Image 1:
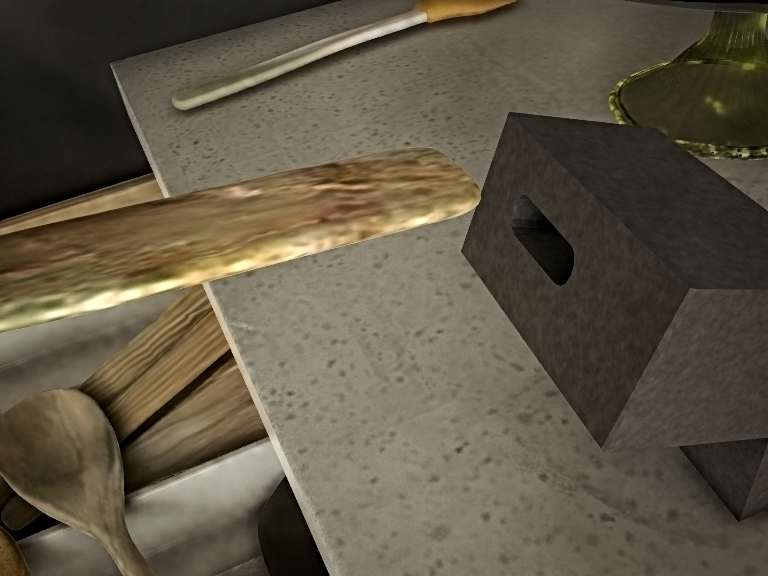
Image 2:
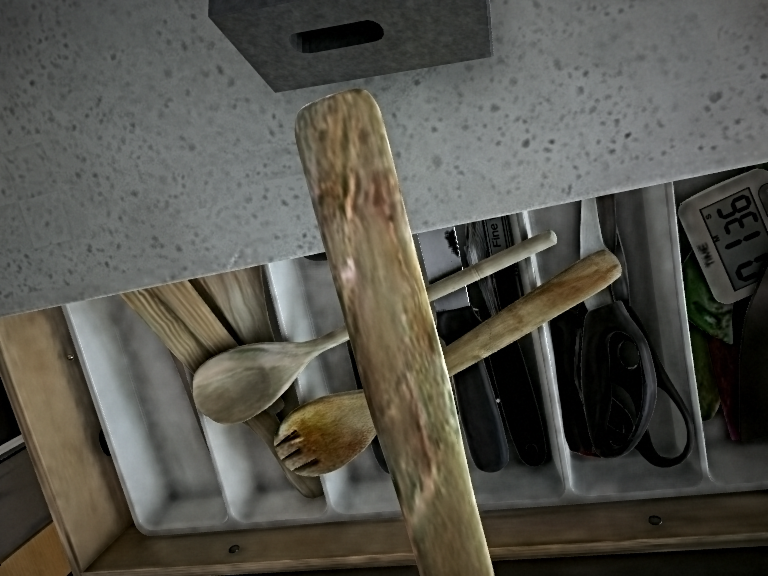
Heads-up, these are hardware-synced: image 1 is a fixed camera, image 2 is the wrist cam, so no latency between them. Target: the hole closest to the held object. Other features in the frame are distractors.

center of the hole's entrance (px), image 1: (540, 239)
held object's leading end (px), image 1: (461, 173)
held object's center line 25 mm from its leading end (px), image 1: (363, 197)
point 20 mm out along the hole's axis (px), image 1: (472, 236)
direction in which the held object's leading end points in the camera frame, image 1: [0.87, -0.27, 0.42]
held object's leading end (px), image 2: (329, 95)
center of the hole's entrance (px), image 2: (336, 37)
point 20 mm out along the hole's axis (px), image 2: (337, 94)
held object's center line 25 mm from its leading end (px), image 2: (352, 181)
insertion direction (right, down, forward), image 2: [-0.03, -0.99, 0.16]
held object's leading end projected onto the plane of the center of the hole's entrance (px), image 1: (575, 181)
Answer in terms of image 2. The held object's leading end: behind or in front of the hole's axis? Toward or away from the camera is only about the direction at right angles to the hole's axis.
in front
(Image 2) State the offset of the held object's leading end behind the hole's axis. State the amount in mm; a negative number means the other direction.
-19
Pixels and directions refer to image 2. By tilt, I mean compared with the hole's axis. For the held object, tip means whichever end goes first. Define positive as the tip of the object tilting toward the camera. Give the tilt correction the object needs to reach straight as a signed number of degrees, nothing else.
-7
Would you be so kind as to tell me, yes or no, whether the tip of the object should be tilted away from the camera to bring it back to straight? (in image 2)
Yes
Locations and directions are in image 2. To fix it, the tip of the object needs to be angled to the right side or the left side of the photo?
It needs to be angled to the right side.
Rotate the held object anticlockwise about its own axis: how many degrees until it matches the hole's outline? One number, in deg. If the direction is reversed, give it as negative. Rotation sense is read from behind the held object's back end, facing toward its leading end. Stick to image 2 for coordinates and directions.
2
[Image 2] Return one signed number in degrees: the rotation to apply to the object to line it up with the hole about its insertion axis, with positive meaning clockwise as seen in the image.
-2
